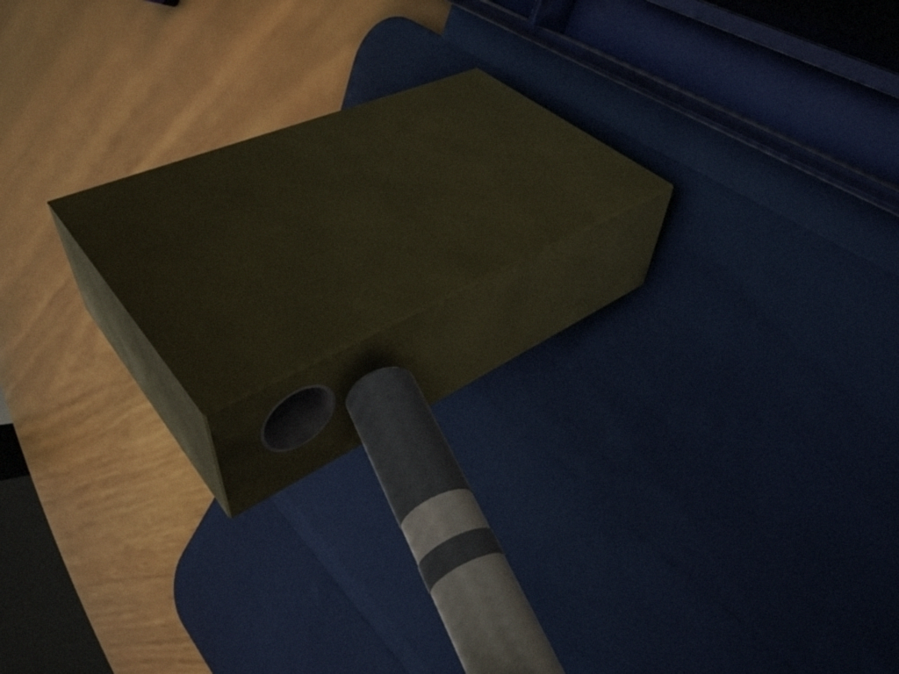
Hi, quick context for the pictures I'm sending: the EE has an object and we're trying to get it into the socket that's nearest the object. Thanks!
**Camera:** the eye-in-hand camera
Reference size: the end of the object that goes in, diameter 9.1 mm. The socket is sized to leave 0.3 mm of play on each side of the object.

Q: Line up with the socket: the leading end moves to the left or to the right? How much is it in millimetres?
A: left, 9.8 mm

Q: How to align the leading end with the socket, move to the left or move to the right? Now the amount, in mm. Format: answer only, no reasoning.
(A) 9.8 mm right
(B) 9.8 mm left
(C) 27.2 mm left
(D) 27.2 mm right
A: B

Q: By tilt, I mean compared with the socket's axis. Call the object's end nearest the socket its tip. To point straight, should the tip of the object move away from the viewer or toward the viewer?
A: away
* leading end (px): (377, 387)
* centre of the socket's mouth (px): (299, 418)
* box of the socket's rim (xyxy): [263, 387, 332, 449]
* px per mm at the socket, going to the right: 8.2
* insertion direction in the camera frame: [-0.63, -0.57, 0.53]
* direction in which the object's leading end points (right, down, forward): [-0.42, -0.74, 0.53]
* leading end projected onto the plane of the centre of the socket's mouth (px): (362, 370)
